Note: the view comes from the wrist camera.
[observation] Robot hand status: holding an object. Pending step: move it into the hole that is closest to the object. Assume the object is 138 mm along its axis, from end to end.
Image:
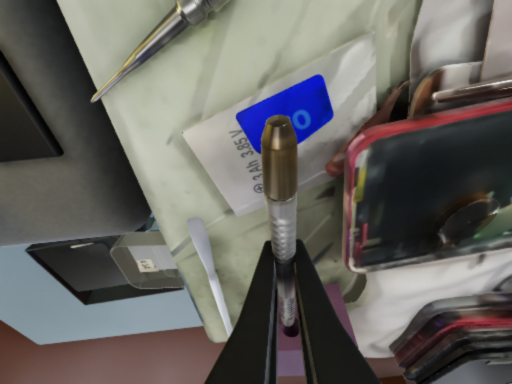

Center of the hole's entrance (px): x=291, y=326
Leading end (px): x=288, y=321
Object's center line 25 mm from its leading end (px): x=287, y=309
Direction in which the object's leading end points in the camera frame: [0.12, 0.67, 0.73]
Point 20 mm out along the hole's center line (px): x=289, y=310
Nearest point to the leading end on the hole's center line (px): x=291, y=324
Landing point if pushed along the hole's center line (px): x=288, y=323
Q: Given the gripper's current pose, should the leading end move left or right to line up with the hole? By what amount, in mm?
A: 1.6 mm right
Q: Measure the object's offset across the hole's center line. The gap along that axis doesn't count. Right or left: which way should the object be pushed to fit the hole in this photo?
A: It should be pushed to the right.
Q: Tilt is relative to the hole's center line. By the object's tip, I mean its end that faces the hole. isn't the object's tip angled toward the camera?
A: no
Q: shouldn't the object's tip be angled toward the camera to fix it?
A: yes
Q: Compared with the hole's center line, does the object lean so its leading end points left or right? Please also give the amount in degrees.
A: 1 deg left
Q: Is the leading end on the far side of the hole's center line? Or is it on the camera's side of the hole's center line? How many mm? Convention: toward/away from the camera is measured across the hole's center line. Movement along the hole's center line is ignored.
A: 1.8 mm to the far side
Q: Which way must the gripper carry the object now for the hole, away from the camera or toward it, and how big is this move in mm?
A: Toward the camera, 1.8 mm.
